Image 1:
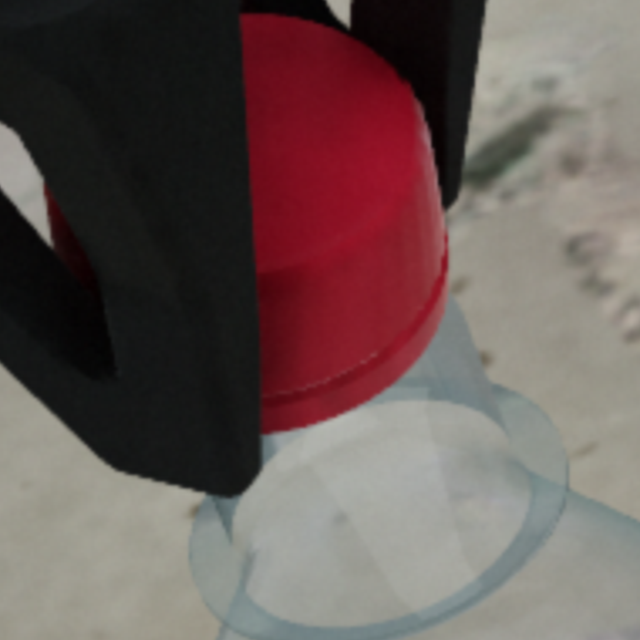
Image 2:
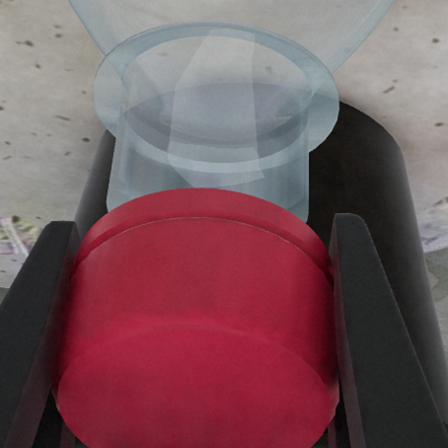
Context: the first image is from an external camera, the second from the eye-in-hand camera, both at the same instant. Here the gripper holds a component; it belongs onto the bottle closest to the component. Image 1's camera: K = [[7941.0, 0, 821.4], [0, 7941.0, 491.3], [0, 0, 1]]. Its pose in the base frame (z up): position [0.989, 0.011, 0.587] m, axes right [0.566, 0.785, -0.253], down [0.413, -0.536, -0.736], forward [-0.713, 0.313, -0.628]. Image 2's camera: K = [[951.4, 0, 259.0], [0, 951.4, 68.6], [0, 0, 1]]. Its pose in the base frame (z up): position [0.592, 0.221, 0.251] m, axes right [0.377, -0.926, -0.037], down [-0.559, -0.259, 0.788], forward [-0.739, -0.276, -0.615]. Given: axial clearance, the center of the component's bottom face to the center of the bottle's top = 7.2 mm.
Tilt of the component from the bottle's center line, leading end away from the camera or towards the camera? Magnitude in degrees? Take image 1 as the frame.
11° away
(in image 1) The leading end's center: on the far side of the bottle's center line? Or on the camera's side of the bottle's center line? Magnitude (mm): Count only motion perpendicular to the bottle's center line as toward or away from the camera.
3 mm to the far side
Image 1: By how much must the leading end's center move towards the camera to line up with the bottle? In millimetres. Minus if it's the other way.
+3
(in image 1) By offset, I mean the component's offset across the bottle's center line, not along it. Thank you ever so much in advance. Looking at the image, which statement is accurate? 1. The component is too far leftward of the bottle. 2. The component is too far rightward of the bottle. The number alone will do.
1
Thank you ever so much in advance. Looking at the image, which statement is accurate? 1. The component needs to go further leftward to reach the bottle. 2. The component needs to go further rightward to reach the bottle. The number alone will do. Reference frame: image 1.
2
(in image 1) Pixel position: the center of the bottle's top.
[321, 365]
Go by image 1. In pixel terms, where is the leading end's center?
[257, 292]
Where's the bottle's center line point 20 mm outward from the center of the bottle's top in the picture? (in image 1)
[249, 181]
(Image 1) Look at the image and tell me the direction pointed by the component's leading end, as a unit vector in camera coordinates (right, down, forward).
[0.05, 0.66, 0.75]
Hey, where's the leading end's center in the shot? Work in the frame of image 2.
[204, 279]
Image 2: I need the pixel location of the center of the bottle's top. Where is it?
[207, 211]
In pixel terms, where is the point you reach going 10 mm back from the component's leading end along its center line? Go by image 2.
[199, 348]
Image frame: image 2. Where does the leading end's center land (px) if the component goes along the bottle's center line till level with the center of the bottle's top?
[208, 227]
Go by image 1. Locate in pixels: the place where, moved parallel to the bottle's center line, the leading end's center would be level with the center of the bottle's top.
[283, 357]
